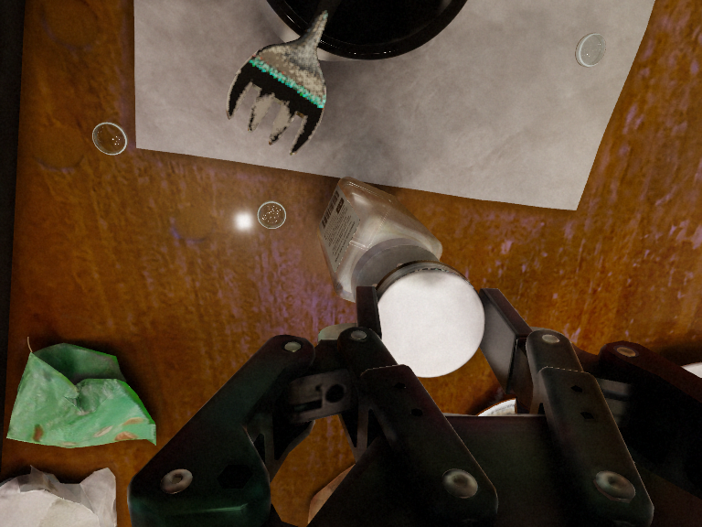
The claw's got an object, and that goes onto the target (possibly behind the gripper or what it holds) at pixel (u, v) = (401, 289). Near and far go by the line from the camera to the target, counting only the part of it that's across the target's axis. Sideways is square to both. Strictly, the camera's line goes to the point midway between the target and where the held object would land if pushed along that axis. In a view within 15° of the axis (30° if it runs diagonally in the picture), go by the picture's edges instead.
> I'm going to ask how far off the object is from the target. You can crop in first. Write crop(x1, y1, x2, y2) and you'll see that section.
crop(290, 230, 520, 460)
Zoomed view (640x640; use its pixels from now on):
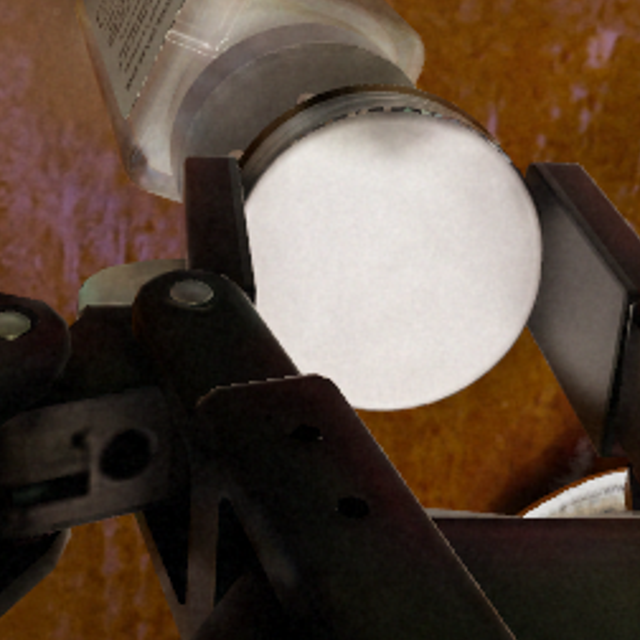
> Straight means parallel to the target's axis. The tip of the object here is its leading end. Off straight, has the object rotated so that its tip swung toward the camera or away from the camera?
Away from the camera
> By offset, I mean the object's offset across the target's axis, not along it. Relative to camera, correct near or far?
Near
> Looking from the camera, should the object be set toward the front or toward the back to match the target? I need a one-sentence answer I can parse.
It should be set toward the front.
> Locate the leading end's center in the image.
(370, 235)
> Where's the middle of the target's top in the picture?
(309, 167)
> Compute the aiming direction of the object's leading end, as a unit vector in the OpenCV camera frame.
[-0.02, -0.17, 0.99]
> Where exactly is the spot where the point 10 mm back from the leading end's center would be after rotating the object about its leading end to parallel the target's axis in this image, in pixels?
(394, 273)
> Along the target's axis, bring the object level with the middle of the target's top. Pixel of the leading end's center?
(334, 178)
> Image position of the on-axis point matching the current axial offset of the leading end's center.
(344, 224)
